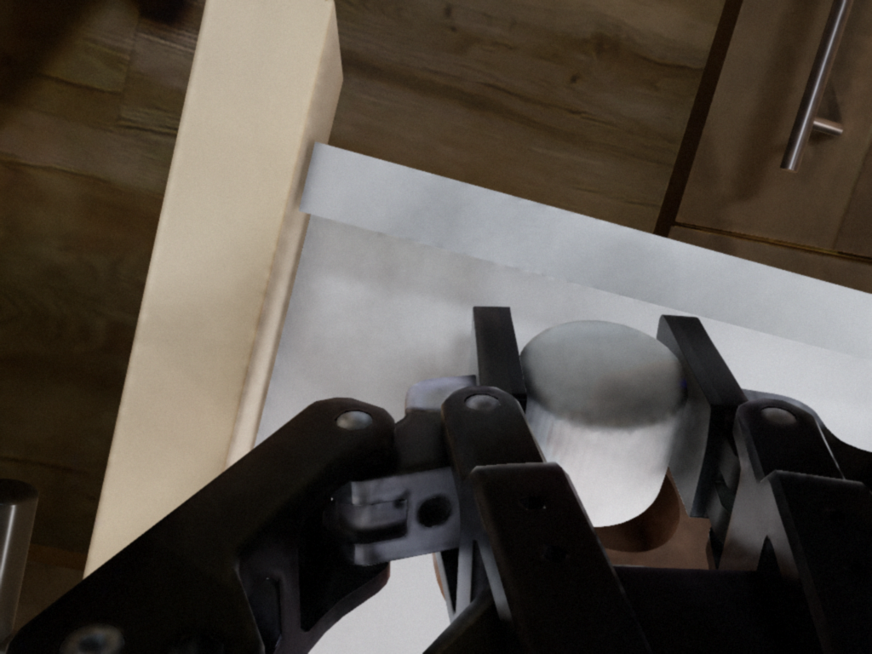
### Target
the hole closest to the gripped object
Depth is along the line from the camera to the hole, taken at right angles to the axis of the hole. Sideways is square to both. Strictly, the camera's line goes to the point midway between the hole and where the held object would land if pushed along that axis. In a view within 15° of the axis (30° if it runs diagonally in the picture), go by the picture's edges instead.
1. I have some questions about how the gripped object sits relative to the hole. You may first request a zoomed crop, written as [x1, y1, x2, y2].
[340, 214, 780, 654]
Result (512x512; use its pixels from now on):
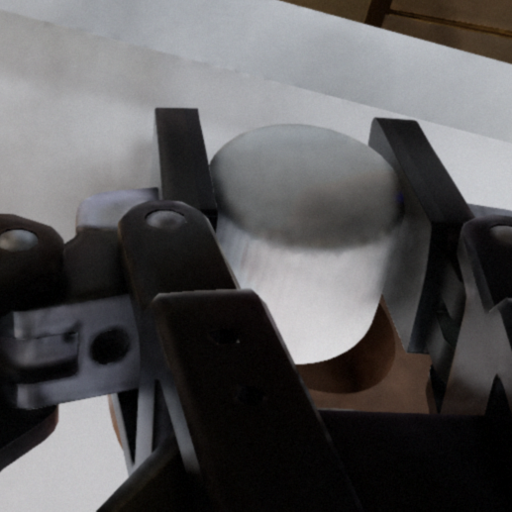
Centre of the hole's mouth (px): (306, 312)
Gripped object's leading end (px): (279, 289)
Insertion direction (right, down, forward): [-0.27, 0.77, 0.57]
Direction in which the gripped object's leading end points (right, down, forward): [-0.03, 0.80, 0.60]
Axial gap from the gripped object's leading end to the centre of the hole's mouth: 4.5 mm
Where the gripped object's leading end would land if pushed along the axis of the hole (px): (269, 307)
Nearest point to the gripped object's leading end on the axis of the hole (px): (316, 294)
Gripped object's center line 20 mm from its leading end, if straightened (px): (328, 199)
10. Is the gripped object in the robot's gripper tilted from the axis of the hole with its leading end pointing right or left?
Right
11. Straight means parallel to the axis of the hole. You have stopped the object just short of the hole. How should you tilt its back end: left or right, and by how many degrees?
Right, 12°
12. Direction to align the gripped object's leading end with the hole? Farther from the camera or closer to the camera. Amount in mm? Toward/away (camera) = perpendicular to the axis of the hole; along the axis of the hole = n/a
Farther, 3.5 mm
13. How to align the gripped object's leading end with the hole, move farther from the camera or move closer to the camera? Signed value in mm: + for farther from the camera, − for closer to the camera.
3.5
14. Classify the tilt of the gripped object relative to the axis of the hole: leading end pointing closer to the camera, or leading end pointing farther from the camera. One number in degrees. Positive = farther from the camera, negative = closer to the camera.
7
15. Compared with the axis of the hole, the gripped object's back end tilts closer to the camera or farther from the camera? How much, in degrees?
Closer, 7°
